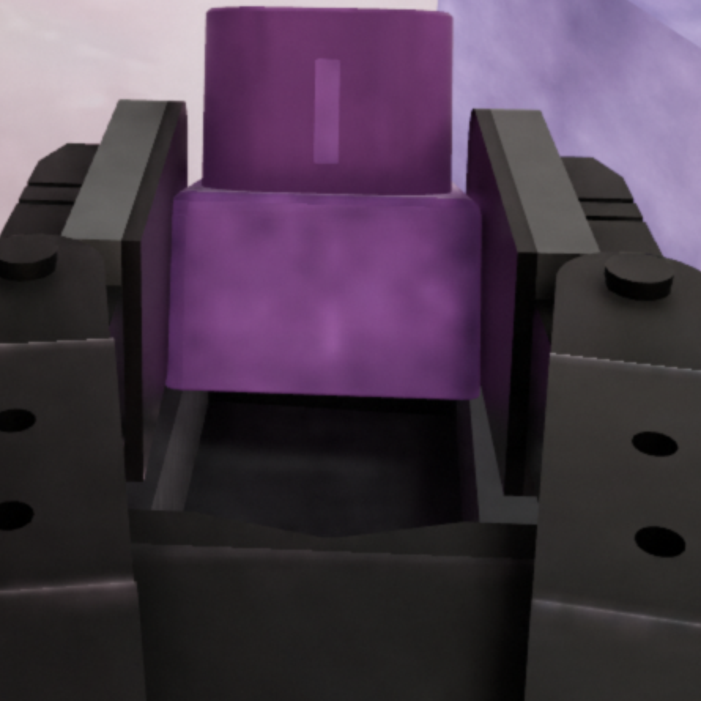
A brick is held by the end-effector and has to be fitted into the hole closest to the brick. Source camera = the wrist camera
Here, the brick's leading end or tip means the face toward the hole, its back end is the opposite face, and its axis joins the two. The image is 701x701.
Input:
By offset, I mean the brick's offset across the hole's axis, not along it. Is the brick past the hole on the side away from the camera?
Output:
Yes
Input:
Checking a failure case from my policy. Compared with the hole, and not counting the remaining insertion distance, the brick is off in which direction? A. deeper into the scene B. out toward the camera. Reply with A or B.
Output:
A
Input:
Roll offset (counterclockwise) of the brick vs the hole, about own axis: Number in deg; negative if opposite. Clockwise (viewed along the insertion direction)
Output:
1
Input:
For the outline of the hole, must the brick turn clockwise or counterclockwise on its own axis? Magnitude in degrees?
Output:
clockwise, 1 degree
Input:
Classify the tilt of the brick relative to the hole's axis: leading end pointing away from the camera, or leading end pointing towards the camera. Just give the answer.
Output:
towards
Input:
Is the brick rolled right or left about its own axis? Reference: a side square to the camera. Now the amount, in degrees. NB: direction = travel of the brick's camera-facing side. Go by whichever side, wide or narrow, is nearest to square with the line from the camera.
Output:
left, 1 degree
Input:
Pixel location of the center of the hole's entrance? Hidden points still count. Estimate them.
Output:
[322, 428]
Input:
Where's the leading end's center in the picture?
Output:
[325, 340]
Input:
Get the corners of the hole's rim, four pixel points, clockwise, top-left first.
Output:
[209, 290], [461, 304], [489, 633], [125, 605]
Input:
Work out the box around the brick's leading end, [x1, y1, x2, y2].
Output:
[162, 298, 481, 401]
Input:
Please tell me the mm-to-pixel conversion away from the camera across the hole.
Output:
4.6
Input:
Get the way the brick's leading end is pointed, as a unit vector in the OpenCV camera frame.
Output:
[-0.02, 1.00, -0.08]
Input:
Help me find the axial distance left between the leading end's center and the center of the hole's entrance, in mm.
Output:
10.9 mm
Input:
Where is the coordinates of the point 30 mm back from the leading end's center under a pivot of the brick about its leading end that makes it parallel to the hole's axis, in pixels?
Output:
[333, 91]
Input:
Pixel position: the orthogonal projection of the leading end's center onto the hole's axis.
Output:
[325, 343]
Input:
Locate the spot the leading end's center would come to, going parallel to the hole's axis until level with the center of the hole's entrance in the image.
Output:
[323, 425]
